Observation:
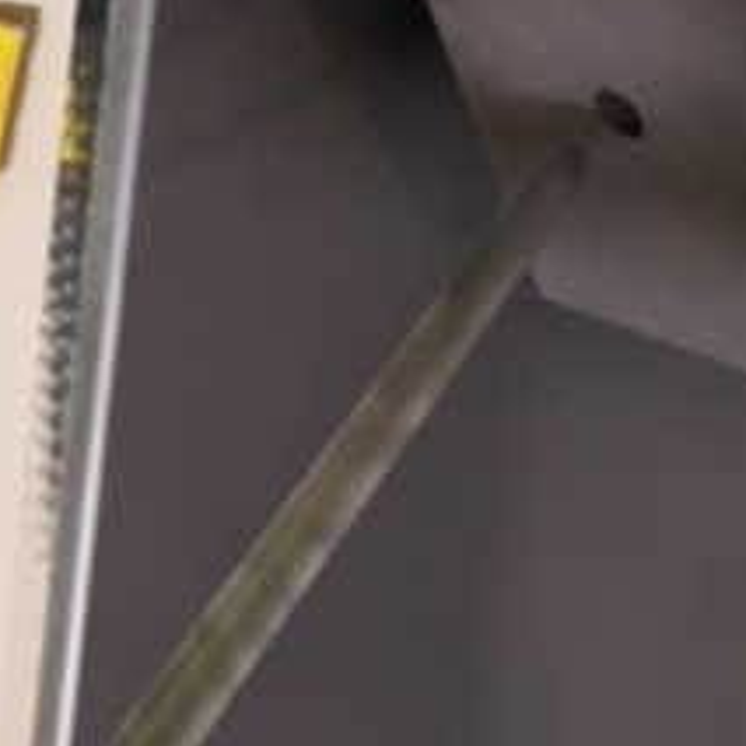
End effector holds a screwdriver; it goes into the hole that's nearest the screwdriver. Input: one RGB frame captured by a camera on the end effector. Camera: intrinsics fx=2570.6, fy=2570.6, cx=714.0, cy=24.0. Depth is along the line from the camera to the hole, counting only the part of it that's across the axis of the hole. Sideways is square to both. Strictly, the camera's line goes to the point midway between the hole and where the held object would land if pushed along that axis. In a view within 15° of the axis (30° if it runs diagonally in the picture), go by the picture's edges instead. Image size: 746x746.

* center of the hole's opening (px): [619, 113]
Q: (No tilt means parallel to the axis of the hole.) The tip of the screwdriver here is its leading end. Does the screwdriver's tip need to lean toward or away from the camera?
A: It needs to lean toward the camera.
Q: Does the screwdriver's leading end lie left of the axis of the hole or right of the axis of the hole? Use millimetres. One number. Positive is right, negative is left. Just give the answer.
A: -0.2
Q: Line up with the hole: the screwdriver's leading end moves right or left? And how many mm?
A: 0.2 mm right
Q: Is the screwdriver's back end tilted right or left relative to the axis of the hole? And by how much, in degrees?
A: 5.3° right
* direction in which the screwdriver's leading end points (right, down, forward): [0.27, -0.40, 0.88]
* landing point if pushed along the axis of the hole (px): [617, 112]
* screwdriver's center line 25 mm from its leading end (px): [475, 295]
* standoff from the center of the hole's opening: 6.8 mm
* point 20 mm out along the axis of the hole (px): [480, 253]
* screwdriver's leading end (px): [572, 158]
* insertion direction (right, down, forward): [0.58, -0.59, 0.56]
